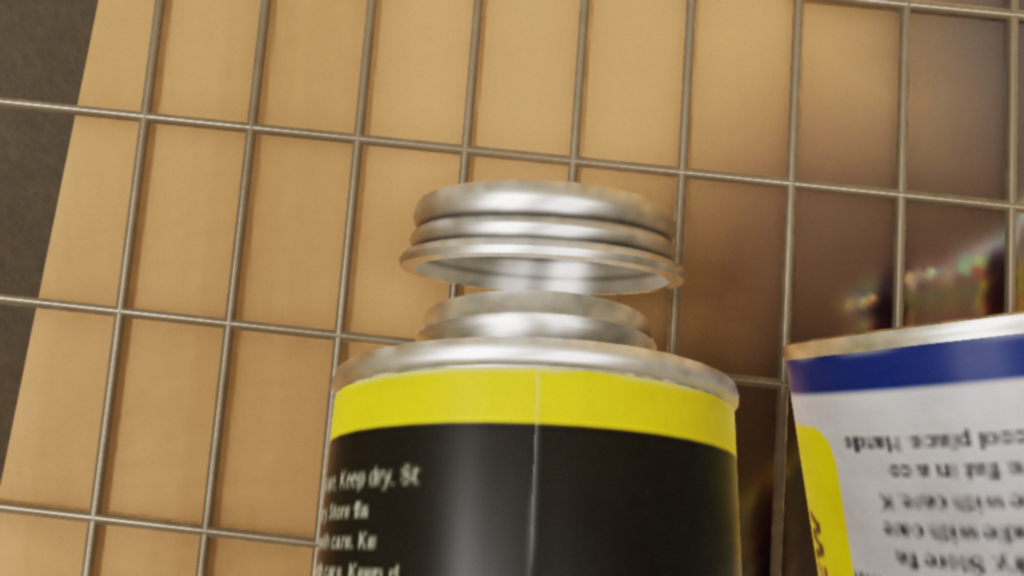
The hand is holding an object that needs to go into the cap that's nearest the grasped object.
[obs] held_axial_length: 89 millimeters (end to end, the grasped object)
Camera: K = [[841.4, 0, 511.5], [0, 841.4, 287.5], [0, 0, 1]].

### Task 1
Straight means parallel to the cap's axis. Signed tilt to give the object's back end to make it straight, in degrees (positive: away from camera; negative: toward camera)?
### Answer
+12°
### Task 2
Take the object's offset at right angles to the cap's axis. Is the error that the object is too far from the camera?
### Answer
Yes
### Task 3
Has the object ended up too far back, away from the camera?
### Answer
Yes
